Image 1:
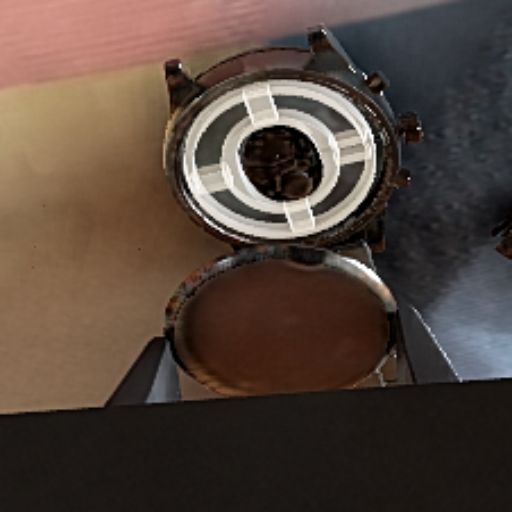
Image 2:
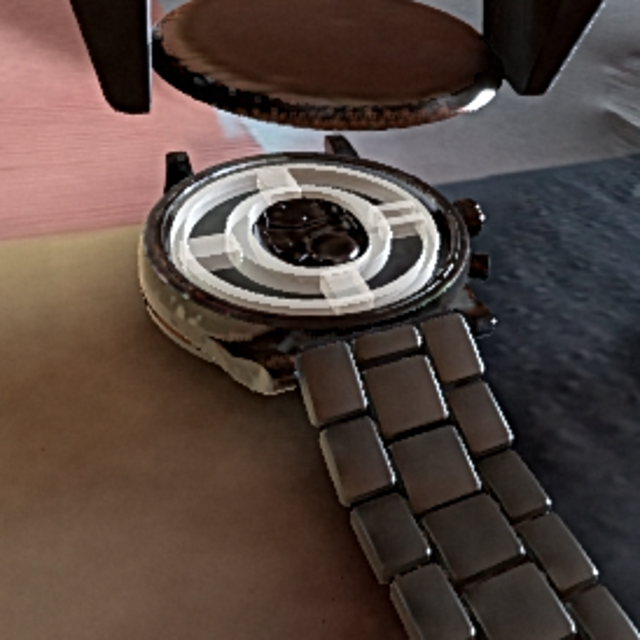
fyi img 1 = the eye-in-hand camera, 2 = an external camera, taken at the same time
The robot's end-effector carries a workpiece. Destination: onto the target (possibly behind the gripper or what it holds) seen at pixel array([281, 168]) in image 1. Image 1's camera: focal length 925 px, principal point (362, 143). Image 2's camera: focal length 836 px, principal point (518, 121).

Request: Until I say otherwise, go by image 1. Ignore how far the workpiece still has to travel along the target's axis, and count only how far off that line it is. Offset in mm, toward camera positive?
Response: -10.3 mm
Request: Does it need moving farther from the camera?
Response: No.
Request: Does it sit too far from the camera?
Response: Yes.
